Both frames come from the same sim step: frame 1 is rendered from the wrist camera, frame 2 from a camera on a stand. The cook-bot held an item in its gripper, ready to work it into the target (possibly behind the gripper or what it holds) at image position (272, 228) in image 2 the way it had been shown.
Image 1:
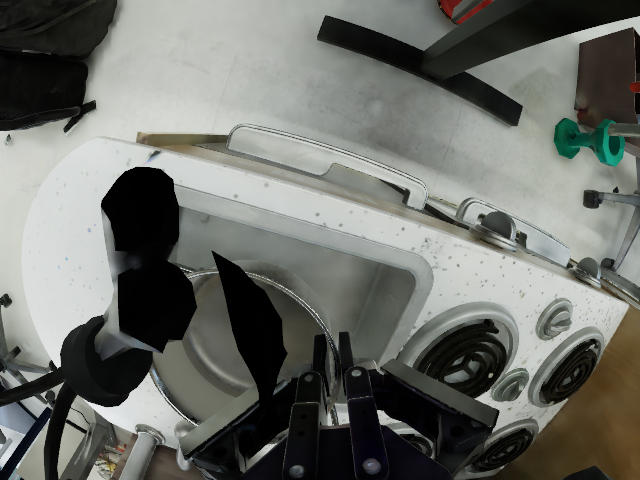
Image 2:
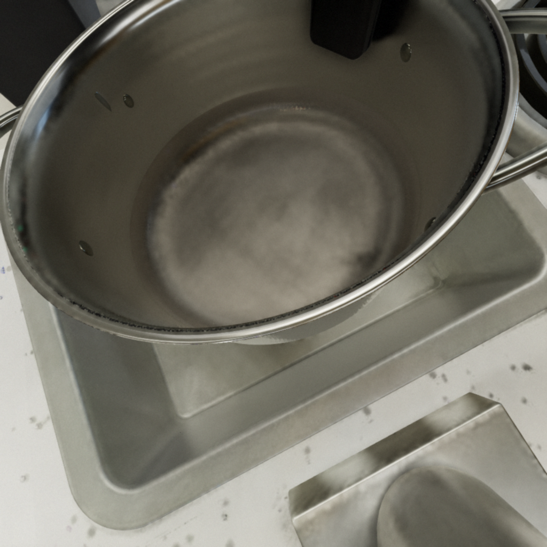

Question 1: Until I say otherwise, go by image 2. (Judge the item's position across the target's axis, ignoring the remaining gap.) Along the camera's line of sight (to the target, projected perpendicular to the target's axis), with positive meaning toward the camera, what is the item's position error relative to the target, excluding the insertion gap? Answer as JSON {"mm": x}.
{"mm": -1.1}

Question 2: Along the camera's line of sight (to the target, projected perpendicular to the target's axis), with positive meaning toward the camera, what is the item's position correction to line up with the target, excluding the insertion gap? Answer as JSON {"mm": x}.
{"mm": 1.1}

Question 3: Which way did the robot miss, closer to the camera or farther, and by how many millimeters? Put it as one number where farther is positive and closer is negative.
+1.1 mm

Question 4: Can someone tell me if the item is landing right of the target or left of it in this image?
It's landing left of it.

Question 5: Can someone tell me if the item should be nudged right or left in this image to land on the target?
It should be nudged right.

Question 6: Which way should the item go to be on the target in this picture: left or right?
right

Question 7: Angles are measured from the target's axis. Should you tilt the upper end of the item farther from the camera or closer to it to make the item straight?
closer

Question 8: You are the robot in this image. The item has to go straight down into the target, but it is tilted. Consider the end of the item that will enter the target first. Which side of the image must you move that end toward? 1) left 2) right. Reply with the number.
1

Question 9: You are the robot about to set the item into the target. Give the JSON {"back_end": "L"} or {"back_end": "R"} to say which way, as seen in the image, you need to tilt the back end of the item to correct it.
{"back_end": "R"}

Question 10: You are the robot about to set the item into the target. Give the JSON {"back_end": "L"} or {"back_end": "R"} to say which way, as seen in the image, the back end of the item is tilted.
{"back_end": "L"}
